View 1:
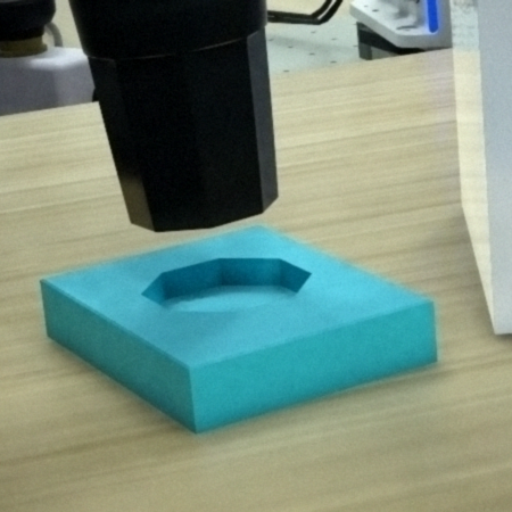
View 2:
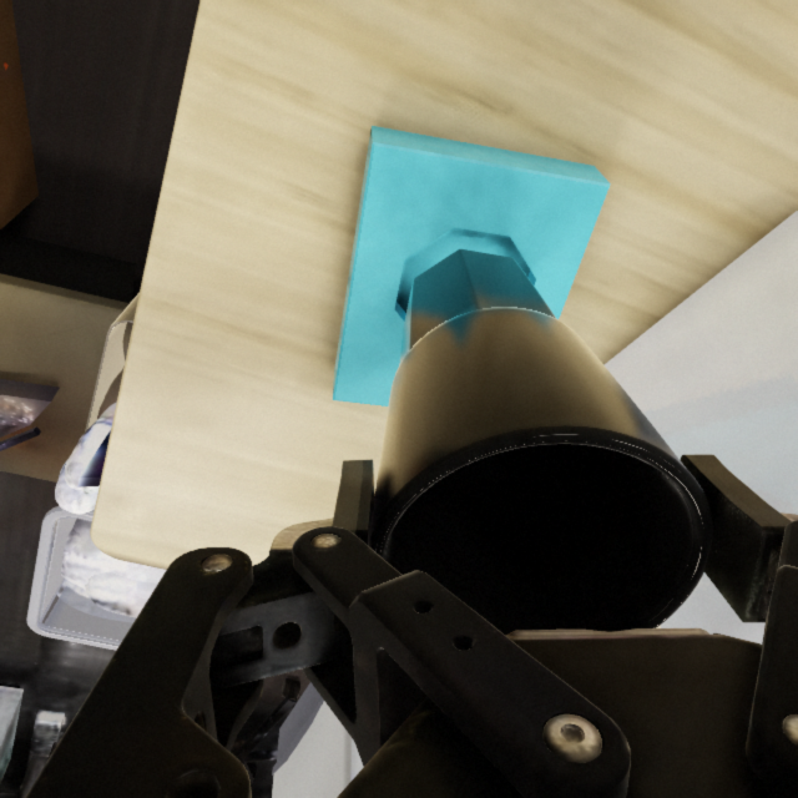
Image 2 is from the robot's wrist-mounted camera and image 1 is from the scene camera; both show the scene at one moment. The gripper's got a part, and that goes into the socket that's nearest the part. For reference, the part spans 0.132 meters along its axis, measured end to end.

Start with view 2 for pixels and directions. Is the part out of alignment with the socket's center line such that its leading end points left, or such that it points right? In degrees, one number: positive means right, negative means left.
0
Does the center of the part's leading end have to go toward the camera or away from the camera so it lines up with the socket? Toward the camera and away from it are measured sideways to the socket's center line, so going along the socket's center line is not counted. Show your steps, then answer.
View 2: leading end at (470, 312), socket at (464, 294)
View 1: leading end at (204, 211), socket at (226, 283)
Let g be the gap along the axis, d the offset away from view 2's camera, and s the offset to the right in view 2
s ≈ 0.3 mm
In view 2 it looks 7.4 mm out along the axis: 0.49 g + 0.87 d = 7.4
In view 1 it looks 26.7 mm out along the axis: 0.95 g - 0.19 d + 0.26 s = 26.7
Solving: g = 26.7 mm, d = -6.5 mm
Final answer: Away
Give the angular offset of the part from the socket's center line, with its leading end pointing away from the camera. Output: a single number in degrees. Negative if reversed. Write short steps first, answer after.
If it were straight, the part would be seen about 31° from end-on
It's seen about 27° from end-on
Its tail end leans 31 - 27 = 4° toward the camera, so its leading end points away from the camera
Final answer: 4
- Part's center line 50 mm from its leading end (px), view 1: (181, 74)
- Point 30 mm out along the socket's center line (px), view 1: (218, 204)
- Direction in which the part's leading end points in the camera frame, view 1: [0.15, 0.95, 0.28]
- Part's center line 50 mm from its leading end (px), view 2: (488, 379)
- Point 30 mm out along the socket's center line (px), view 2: (474, 330)
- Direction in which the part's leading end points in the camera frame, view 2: [-0.02, -0.55, 0.83]
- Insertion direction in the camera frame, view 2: [-0.05, -0.61, 0.79]
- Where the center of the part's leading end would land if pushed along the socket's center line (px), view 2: (461, 281)
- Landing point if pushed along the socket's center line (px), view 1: (212, 281)
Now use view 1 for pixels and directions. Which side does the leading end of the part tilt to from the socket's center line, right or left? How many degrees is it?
Right, 4°
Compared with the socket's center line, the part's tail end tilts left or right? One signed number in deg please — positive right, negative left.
-4
